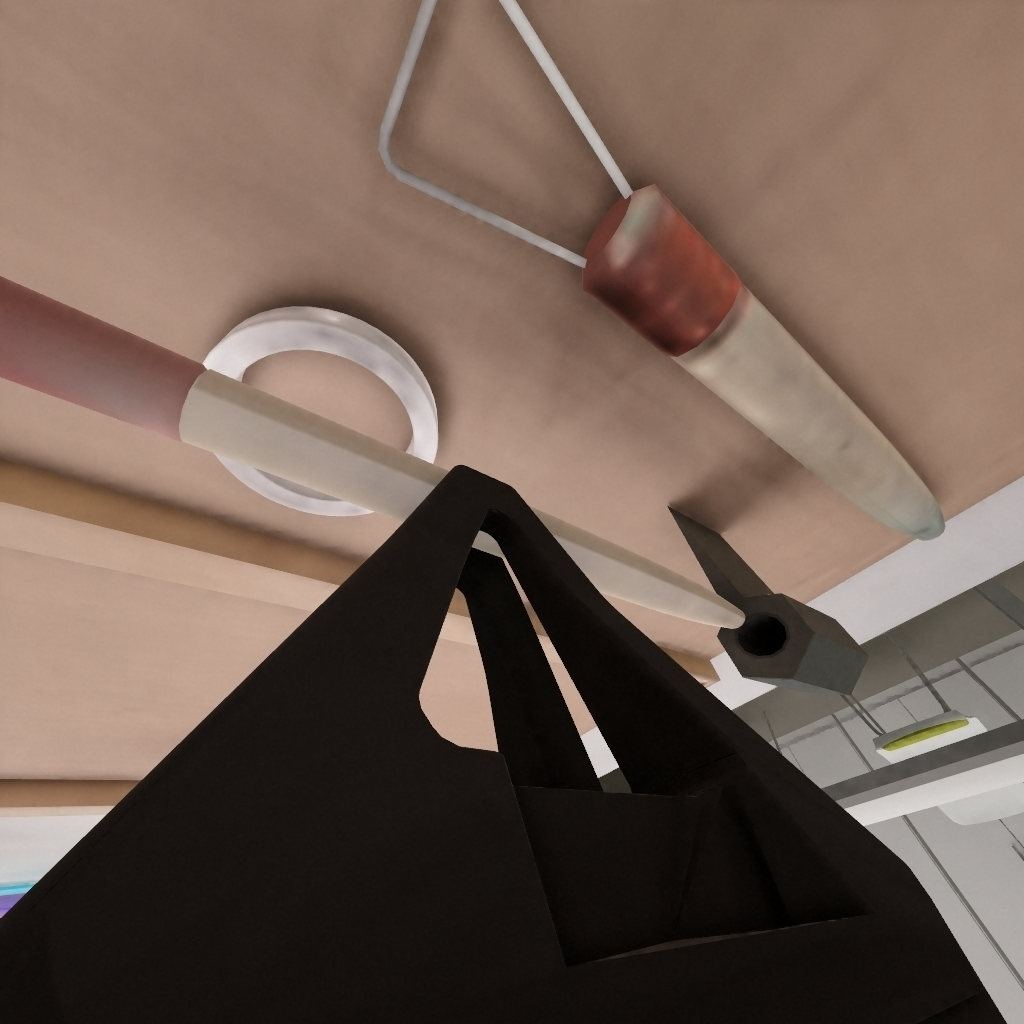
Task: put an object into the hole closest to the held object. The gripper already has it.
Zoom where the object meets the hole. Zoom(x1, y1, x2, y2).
zoom(590, 520, 770, 700)
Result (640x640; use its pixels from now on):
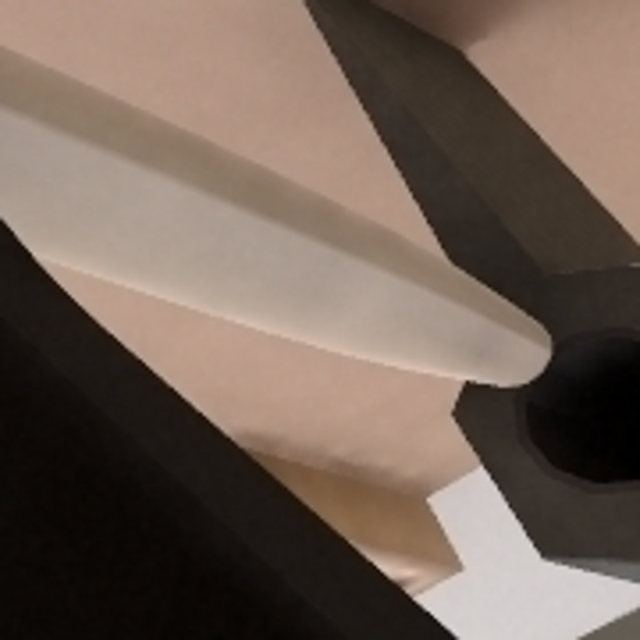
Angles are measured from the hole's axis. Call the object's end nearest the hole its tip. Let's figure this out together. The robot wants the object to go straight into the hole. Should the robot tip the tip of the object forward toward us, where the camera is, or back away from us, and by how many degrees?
Back away from us, 3 degrees.
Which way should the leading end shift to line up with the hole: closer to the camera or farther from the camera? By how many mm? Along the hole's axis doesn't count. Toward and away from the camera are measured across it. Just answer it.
7.0 mm closer
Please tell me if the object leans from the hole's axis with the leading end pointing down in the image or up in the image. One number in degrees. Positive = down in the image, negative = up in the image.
1
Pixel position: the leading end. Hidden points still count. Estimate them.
(520, 355)
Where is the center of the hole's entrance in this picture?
(607, 409)
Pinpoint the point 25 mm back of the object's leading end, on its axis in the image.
(344, 285)
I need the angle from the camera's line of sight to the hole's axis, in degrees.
27
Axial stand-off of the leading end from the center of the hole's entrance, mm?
2.9 mm
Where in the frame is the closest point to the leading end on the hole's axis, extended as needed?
(590, 403)
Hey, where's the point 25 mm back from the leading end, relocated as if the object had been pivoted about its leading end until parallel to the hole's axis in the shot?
(358, 294)
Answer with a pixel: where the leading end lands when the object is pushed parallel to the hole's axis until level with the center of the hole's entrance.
(537, 361)
